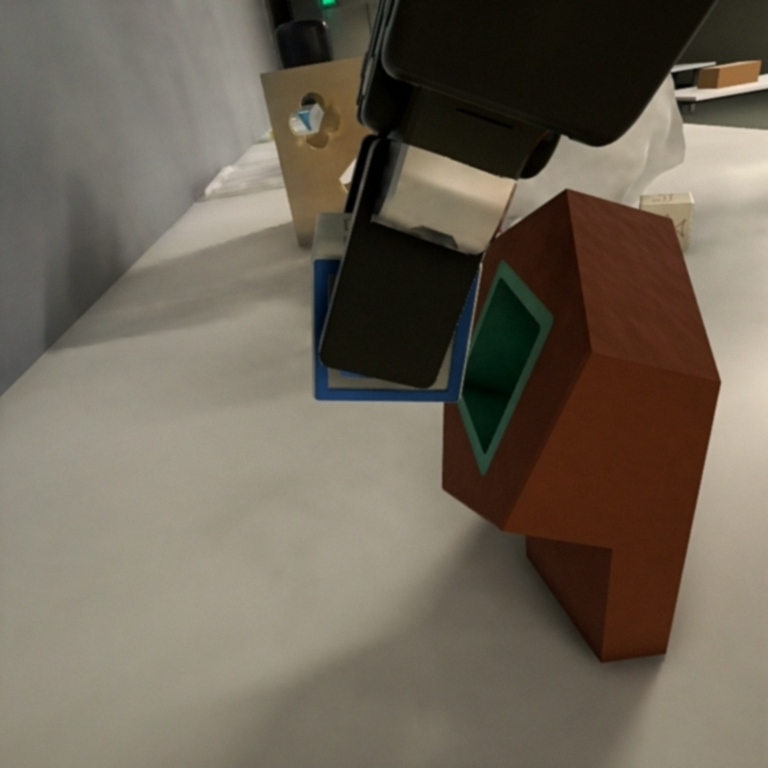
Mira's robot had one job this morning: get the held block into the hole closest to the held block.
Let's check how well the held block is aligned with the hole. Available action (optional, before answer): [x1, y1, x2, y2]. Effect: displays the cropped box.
[250, 50, 720, 520]
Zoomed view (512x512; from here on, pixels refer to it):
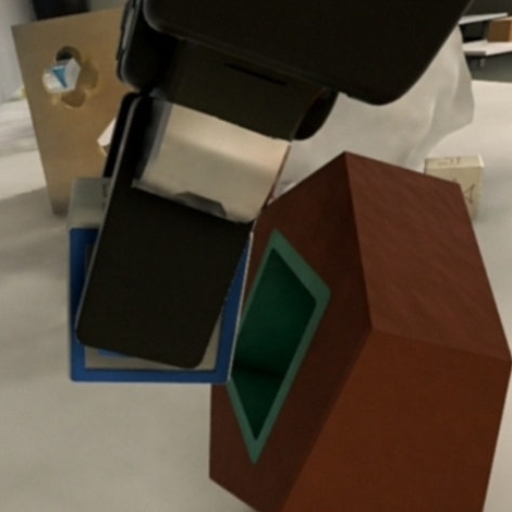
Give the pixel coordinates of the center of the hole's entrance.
x=264, y=339
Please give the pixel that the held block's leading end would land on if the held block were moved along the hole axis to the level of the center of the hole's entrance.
x=281, y=292
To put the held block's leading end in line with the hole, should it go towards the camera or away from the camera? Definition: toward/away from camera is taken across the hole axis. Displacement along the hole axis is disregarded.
away
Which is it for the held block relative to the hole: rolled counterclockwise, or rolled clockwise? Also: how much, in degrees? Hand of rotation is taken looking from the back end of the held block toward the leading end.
3 degrees clockwise
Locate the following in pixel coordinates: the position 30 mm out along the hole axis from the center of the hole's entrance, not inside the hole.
x=123, y=308
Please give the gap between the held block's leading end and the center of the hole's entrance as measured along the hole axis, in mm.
12
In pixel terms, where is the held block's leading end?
x=225, y=279
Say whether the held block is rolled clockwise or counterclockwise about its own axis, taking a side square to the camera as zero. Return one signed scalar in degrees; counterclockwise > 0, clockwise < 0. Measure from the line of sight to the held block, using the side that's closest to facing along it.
-23
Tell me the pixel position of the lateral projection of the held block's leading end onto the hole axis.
x=210, y=327
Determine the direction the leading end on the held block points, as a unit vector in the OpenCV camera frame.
[1.00, 0.01, 0.09]
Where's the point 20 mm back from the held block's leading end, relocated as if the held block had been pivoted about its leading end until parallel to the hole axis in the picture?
x=126, y=256
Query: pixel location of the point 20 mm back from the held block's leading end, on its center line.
x=123, y=276
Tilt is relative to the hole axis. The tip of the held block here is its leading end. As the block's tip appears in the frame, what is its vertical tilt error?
Tip tilted up
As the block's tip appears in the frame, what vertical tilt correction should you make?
Tip tilted down
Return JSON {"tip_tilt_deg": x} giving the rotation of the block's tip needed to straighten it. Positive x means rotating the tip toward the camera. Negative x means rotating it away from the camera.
{"tip_tilt_deg": -3}
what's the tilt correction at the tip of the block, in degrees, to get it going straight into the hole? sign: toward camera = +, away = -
-3°
